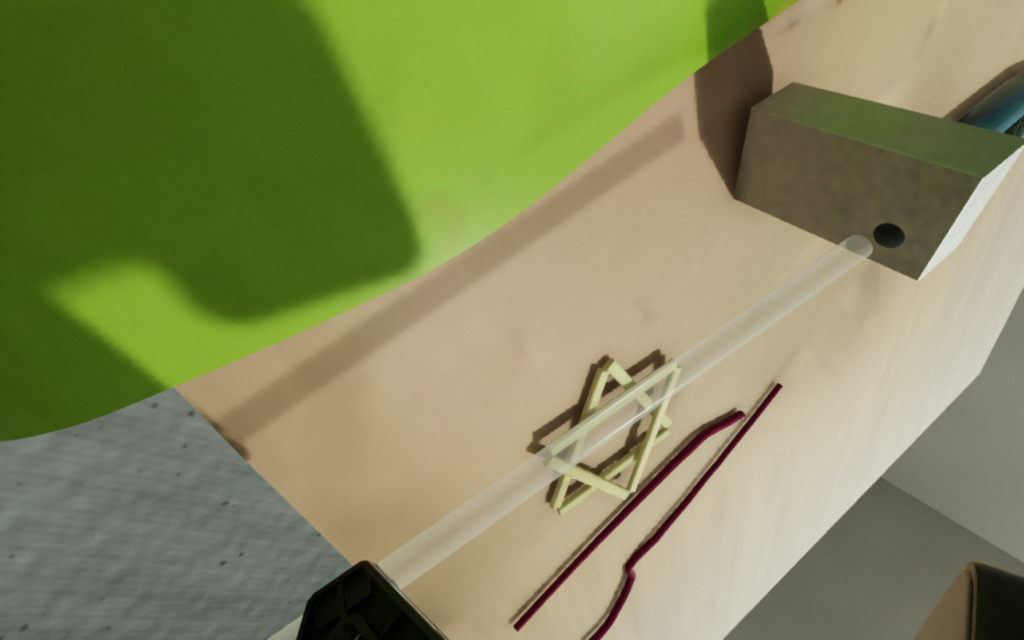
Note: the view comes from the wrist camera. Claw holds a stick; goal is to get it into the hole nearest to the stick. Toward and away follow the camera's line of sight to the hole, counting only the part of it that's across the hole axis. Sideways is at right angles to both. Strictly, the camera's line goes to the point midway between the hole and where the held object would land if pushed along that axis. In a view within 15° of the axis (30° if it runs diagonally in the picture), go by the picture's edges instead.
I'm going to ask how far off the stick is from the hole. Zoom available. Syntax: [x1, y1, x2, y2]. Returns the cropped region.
[750, 150, 940, 340]
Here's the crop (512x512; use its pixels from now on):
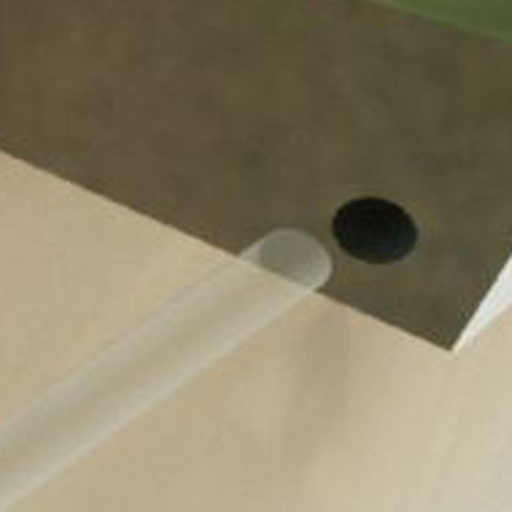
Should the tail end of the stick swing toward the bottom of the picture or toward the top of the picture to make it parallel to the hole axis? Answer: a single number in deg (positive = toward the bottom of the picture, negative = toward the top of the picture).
3
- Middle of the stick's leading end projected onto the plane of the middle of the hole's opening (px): [355, 211]
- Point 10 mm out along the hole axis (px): [317, 276]
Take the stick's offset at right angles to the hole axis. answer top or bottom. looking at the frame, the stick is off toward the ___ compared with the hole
top
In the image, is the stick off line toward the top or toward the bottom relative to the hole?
Toward the top
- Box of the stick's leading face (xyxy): [258, 229, 330, 290]
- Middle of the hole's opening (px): [373, 231]
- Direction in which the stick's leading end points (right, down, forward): [0.83, -0.51, 0.21]
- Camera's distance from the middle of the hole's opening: 17.6 cm
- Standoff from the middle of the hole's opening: 1.09 cm
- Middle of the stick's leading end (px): [293, 260]
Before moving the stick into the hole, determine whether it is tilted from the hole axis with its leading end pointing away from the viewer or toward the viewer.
Toward
